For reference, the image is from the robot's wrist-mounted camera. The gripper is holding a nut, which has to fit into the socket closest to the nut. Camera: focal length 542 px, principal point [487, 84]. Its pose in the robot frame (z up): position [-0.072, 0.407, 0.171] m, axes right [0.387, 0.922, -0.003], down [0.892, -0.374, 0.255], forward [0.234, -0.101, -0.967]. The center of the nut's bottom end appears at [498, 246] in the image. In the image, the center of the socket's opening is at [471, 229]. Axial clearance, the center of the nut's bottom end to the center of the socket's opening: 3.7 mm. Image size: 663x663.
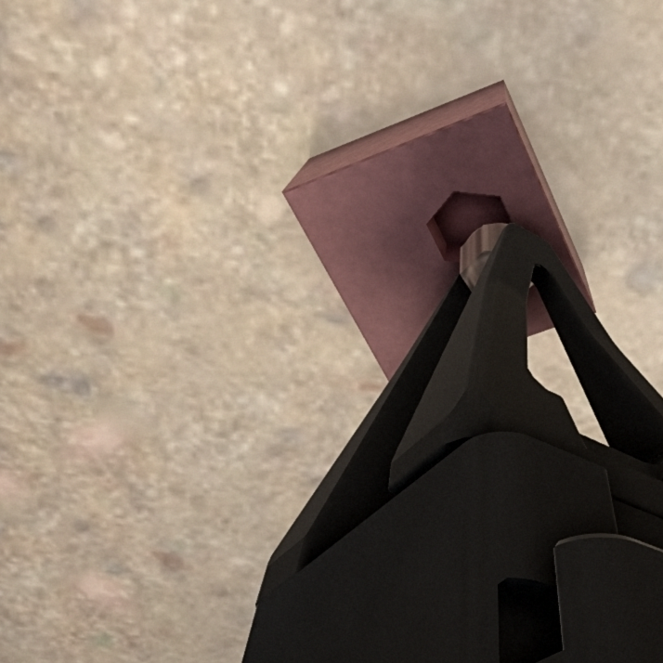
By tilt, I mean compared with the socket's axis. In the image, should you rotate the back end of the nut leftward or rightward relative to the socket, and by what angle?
Leftward, 2.3°
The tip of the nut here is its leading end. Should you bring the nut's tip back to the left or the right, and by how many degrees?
The right, 2.3°
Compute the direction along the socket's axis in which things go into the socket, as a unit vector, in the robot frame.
[0.00, 0.00, -1.00]
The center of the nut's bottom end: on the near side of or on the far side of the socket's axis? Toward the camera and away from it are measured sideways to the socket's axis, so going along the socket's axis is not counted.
far side
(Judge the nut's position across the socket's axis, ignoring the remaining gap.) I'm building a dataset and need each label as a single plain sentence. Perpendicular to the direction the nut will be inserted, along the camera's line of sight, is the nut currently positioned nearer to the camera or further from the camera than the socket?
It is positioned further from the camera.
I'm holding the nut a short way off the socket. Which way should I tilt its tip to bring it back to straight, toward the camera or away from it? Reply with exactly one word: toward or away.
away
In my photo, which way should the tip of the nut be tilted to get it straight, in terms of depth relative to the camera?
Away from the camera
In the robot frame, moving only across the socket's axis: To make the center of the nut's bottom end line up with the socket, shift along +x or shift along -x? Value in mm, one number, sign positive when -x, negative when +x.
6.2
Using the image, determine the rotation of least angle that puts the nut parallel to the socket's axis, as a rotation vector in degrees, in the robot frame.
[-4, -15, 0]
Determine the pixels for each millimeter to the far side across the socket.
3.0
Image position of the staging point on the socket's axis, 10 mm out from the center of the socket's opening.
[470, 247]
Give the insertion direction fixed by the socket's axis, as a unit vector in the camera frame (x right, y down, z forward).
[0.00, -0.25, 0.97]
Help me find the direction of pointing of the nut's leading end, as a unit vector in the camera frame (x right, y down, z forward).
[-0.03, -0.50, 0.87]
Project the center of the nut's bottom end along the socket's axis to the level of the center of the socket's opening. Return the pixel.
[497, 239]
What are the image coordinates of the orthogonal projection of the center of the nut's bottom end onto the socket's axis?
[471, 235]
